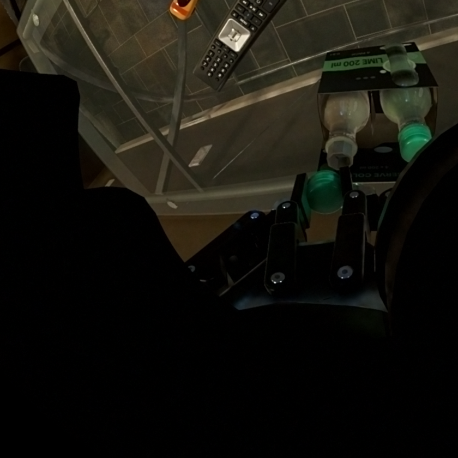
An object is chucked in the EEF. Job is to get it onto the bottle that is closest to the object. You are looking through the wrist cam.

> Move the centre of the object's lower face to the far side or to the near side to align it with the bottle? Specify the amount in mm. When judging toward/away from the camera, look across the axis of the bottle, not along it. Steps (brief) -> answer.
Leading end at (325, 185), bottle at (339, 161)
Gap along the axis ≈ 28.1 mm
Pushed straight on, it lands at (330, 157)
Its miss has a component of 2.7 px to the near side
Scale that way ≈ 0.92 px/mm
Offset = 2.7 / 0.92 = 2.9 mm
Final answer: far side, 2.9 mm

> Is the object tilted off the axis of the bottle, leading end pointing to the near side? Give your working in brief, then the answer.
If it were straight, the object would be seen about 51° from end-on
It's seen about 34° from end-on
Its rear end leans 51 - 34 = 17° to the near side, so its leading end points to the far side
Final answer: no

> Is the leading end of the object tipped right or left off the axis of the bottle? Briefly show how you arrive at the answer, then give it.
Leading end at (325, 185)
10 mm back along its center line: (325, 193)
If it were straight, that would be at (323, 196)
The difference has a component of 1.3 px right
At about 1.5 px/mm, that's 1.3 / 1.5 = 0.9 mm
Its rear end leans asin(0.9 / 10) = 5° that way, so its leading end points left
Final answer: left
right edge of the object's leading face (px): (344, 187)
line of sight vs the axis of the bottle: 45 deg
